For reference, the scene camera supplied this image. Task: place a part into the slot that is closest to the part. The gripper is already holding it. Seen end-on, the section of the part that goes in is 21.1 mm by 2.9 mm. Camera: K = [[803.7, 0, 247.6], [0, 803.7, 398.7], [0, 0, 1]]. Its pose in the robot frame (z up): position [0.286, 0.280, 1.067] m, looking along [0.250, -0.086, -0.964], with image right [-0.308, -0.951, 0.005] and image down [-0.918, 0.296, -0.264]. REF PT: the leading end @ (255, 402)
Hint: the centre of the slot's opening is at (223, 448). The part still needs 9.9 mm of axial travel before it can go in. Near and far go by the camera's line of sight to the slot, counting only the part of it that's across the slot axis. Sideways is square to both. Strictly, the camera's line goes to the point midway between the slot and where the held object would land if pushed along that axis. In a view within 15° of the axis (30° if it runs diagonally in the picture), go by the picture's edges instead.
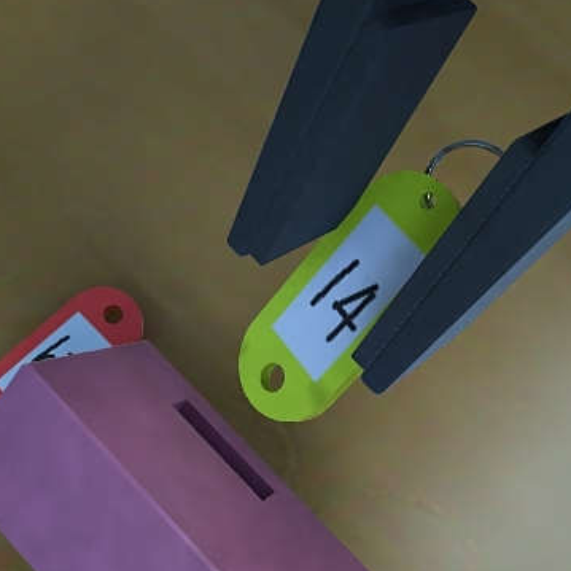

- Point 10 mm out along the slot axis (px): (257, 411)
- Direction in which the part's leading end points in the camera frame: [-0.60, 0.68, 0.41]
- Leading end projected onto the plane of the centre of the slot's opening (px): (222, 439)
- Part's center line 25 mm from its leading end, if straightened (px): (345, 301)
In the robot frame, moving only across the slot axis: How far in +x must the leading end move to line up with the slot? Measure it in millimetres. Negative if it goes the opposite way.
-2.2
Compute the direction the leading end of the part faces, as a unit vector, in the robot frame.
[-0.34, 0.74, -0.58]
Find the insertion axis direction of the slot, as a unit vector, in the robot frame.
[-0.35, 0.75, -0.57]
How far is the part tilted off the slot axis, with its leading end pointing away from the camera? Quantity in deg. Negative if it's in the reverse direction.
1
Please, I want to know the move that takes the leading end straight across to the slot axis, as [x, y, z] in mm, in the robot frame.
[-2.2, 0.4, 1.8]
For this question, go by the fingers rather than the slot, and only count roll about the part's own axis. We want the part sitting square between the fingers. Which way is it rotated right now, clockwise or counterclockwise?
Right now it's rotated clockwise, by 15°.
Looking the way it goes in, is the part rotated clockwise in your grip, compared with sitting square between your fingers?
Yes
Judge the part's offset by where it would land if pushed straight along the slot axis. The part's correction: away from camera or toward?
Toward the camera.
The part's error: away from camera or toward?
Away from the camera.
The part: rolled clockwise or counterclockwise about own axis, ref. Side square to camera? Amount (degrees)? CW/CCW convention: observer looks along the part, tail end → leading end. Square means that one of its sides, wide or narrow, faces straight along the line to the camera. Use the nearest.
28° clockwise
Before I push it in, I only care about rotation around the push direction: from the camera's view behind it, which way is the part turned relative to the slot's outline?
Clockwise
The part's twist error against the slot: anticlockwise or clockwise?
The twist error is clockwise.
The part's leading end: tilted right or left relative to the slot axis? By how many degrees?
0°
